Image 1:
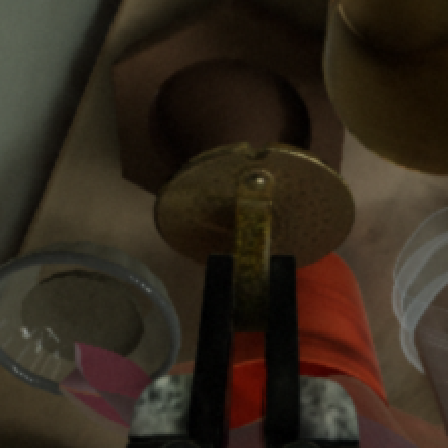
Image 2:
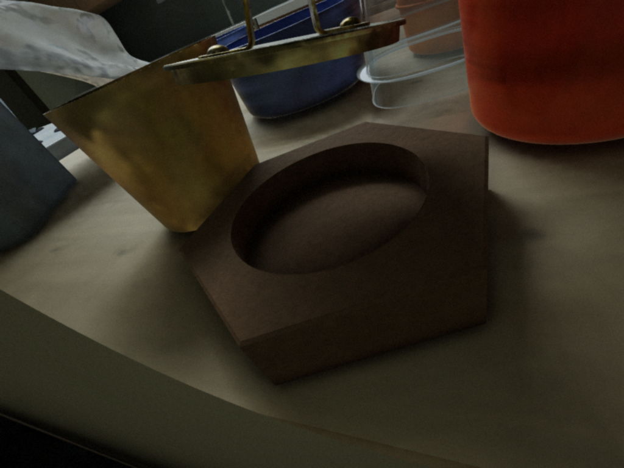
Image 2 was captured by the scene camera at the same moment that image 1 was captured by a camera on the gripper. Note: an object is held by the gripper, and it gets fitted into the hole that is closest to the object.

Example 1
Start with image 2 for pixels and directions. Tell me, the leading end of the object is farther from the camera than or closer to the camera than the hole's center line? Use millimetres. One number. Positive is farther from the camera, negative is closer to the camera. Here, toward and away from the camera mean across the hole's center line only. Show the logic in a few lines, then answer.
Image 2: leading end at (288, 59), hole at (323, 195)
Image 1: leading end at (255, 208), hole at (229, 131)
Let g be the gap along the axis, d the offset away from image 2's camera, and s the offset to the right in image 2
s ≈ 3.7 mm
In image 2 it looks 35.3 mm out along the axis: 0.86 g + 0.52 d - 0.01 s = 35.3
In image 1 it looks 12.2 mm across the axis (right is positive): 0.98 d + 0.18 s = 12.2
Solving: g = 34.0 mm, d = 11.8 mm
Answer: 11.8
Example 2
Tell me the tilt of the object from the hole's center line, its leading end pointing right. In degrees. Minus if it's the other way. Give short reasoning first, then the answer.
Leading end at (288, 59)
10 mm back along its center line: (280, 12)
If it were straight, that would be at (272, 14)
The difference has a component of 7.9 px right
At about 4.26 px/mm, that's 7.9 / 4.26 = 1.9 mm
Its back end leans asin(1.9 / 10) = 11° that way, so its leading end points left
Answer: -11
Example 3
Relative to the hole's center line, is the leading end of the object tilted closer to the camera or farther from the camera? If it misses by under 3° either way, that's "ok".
closer
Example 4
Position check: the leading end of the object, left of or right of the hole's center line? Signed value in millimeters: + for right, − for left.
3.7
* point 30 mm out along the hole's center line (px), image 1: (218, 187)
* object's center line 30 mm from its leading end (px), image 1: (257, 310)
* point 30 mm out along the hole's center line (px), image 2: (284, 92)
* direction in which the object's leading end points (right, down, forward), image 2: [0.16, 0.83, 0.54]
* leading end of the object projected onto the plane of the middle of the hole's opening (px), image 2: (328, 173)
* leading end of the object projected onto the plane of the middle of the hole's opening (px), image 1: (261, 141)
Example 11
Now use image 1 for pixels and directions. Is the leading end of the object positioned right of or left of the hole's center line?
right
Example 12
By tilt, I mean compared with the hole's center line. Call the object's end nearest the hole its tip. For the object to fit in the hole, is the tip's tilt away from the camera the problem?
No
